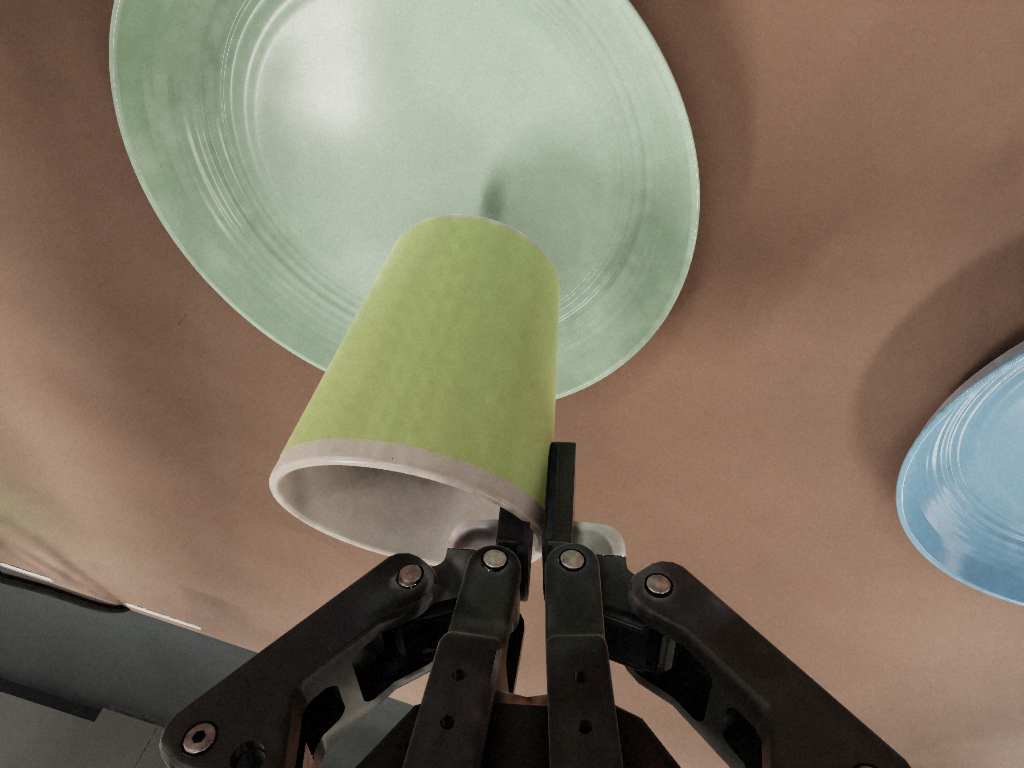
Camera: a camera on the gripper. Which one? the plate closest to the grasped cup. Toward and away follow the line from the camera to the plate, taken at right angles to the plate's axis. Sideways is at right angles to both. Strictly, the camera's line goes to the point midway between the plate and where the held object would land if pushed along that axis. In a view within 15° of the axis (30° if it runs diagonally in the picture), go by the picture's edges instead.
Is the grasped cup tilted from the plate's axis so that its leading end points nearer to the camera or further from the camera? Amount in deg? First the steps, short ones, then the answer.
If it were straight, the grasped cup would be seen about 41° from end-on
It's seen about 51° from end-on
Its rear end leans 51 - 41 = 10° further from the camera, so its leading end points nearer to the camera
Answer: 10° nearer
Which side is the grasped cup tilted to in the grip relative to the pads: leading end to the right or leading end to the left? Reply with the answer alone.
right
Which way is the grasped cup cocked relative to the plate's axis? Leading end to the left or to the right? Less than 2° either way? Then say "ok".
left
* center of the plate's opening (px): (395, 214)
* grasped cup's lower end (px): (477, 272)
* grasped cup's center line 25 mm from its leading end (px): (460, 331)
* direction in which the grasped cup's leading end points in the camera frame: [0.18, -0.84, 0.51]
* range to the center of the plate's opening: 23.7 cm
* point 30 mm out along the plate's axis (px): (362, 267)
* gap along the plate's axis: 8.9 mm
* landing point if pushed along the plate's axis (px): (483, 257)
